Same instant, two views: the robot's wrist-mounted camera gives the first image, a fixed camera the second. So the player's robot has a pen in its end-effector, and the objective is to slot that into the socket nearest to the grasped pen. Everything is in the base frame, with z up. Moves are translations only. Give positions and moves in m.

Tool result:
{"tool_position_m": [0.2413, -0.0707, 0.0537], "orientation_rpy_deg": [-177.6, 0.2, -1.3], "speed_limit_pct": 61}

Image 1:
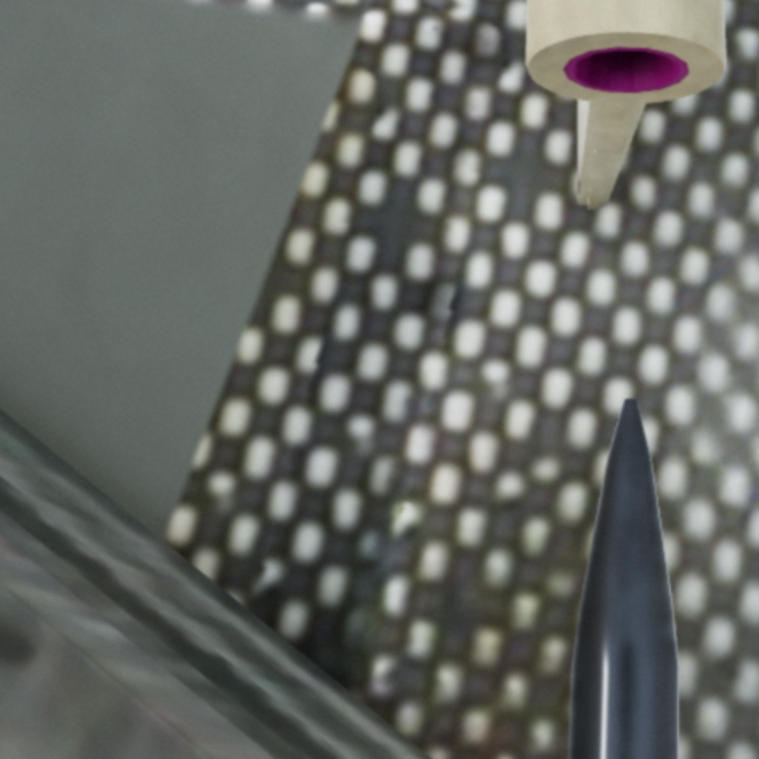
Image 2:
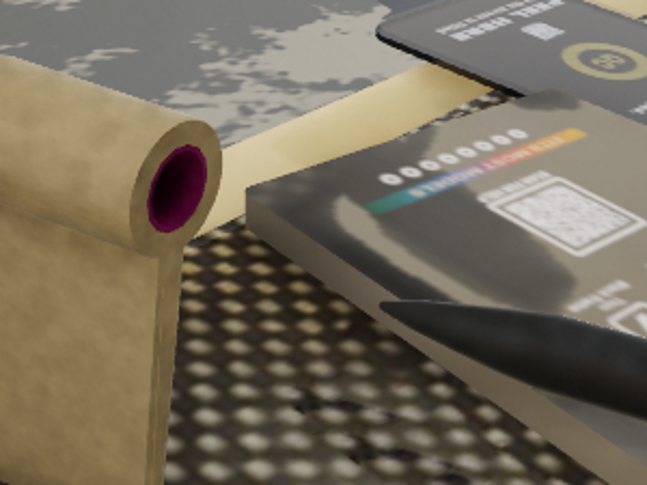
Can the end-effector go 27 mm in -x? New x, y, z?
[0.2143, -0.0707, 0.0537]
